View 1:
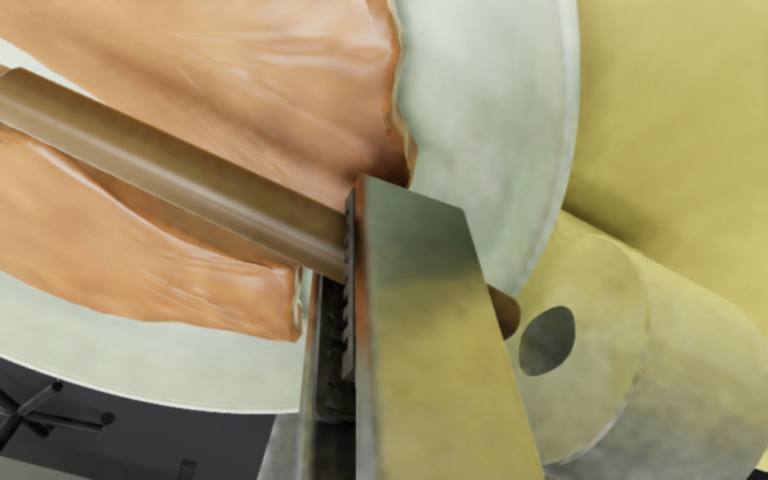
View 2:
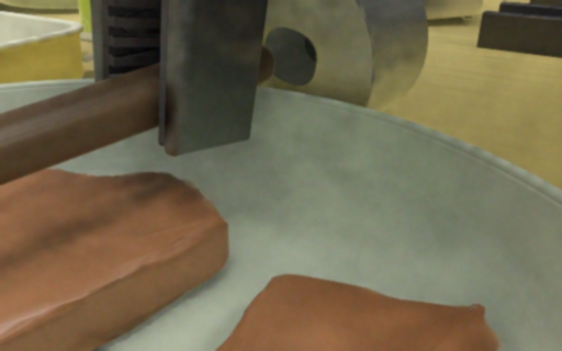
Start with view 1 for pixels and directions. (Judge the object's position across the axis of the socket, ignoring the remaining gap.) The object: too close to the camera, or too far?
Too close
